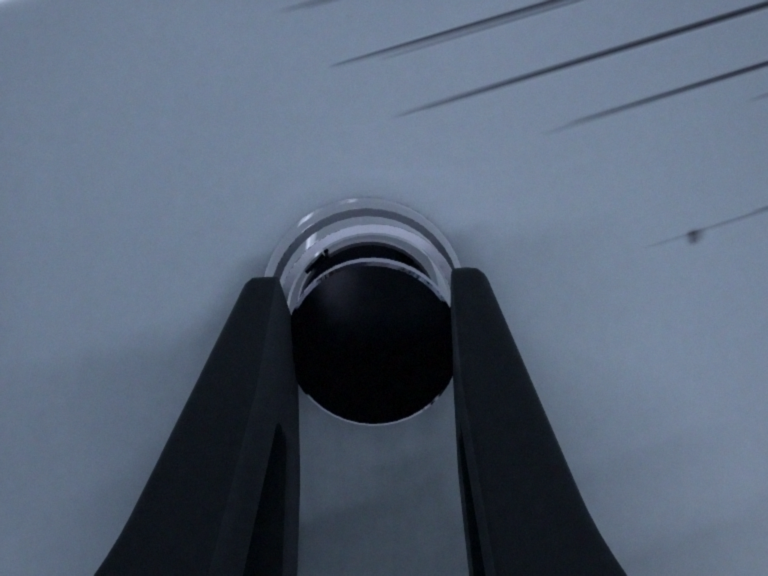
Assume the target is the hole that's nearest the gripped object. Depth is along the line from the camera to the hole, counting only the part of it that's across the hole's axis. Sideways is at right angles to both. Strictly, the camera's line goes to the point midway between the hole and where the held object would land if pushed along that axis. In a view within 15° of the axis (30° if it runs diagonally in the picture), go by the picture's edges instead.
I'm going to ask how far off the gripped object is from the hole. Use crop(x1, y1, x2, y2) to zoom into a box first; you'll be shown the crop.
crop(200, 176, 600, 576)
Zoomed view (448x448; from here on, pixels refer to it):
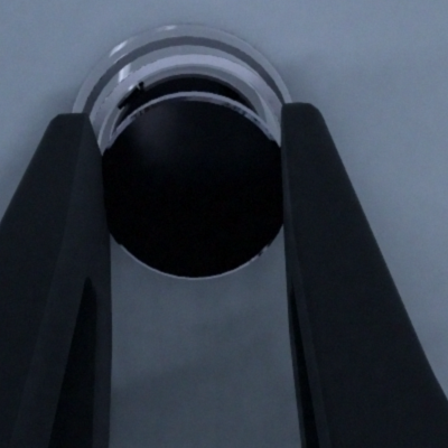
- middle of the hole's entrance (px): (191, 155)
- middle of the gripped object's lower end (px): (194, 181)
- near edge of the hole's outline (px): (157, 72)
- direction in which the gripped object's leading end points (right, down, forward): [0.03, -0.26, 0.97]
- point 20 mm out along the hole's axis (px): (216, 216)
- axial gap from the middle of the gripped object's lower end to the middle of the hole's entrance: 15 mm
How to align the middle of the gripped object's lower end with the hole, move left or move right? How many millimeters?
right, 1 mm
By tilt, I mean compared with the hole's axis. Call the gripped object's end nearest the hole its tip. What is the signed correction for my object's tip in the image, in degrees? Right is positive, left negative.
-9.1°
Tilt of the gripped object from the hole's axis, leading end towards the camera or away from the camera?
away
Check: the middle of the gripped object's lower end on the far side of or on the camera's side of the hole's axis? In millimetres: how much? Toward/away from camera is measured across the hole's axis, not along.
camera's side, 3 mm
